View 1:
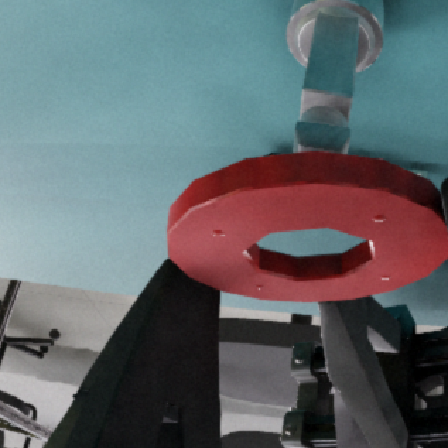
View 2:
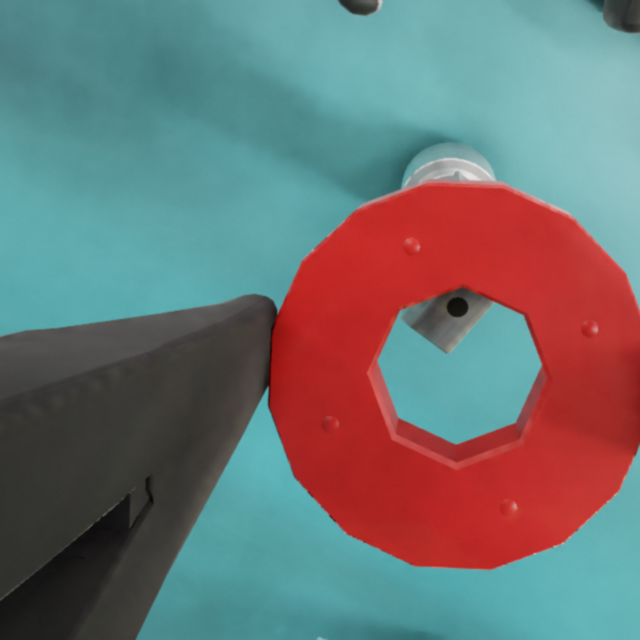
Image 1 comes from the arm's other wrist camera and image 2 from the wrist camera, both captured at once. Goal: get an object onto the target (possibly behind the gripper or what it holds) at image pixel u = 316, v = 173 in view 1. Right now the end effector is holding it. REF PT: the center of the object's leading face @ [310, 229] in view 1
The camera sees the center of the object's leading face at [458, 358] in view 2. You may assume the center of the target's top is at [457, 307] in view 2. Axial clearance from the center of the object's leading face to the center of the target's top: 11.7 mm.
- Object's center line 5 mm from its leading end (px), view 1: [310, 259]
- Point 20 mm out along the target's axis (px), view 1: [303, 276]
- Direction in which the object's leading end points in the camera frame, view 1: [-0.02, -0.92, 0.39]
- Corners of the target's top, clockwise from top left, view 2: [467, 256], [510, 289], [447, 356], [405, 324]
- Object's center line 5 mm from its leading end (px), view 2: [459, 377]
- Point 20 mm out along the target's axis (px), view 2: [464, 403]
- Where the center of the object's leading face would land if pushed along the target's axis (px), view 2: [455, 308]
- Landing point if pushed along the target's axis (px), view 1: [317, 172]

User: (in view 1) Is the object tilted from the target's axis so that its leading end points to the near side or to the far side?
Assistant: Near side

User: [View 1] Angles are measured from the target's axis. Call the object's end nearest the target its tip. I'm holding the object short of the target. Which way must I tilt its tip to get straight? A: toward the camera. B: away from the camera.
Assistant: B

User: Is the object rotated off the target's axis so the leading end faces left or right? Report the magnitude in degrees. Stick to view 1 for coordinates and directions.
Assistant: Left, 7.4°

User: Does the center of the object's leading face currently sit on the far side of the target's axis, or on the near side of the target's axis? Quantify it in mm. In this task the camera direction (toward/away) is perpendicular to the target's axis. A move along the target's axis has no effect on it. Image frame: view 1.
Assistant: Near side, 0.4 mm
